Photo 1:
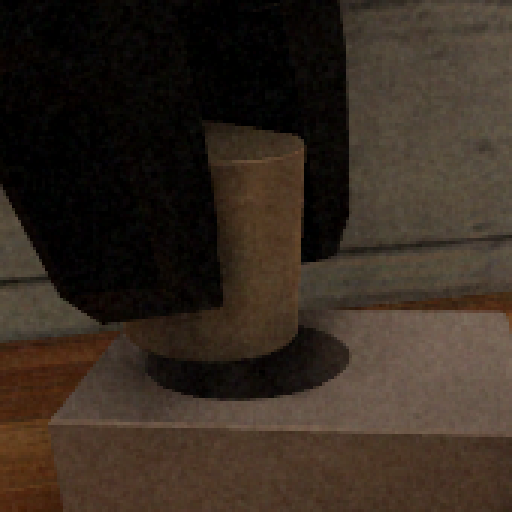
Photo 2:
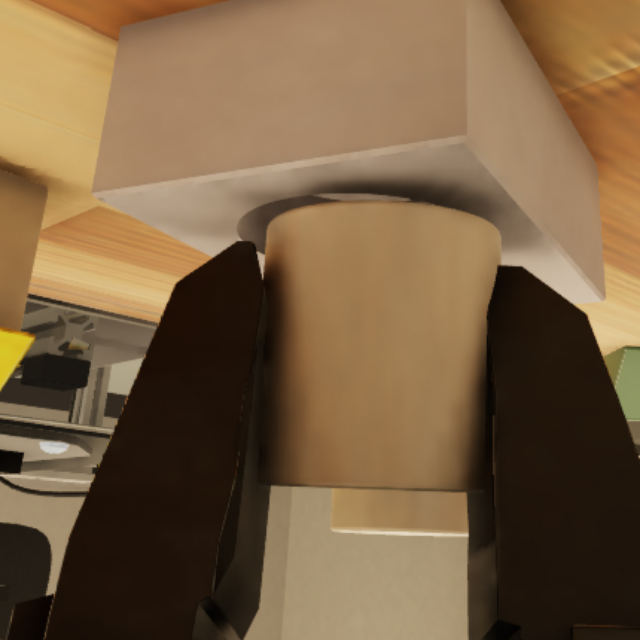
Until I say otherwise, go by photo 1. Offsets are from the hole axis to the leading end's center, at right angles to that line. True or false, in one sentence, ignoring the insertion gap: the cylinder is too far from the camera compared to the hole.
True, it is too far from the camera.

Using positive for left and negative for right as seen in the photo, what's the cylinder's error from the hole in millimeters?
+5.5 mm

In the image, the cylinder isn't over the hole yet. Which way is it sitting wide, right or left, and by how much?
Left, 5.5 mm

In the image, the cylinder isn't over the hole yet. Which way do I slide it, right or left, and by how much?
Right, 5.5 mm

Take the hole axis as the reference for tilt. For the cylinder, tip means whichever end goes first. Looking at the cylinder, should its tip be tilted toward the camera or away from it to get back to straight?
toward

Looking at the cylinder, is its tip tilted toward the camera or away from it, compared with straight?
away

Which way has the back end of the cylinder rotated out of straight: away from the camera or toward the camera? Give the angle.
Toward the camera, 2°

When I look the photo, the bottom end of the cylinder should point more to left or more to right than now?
right

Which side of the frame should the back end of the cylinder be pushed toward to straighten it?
Left
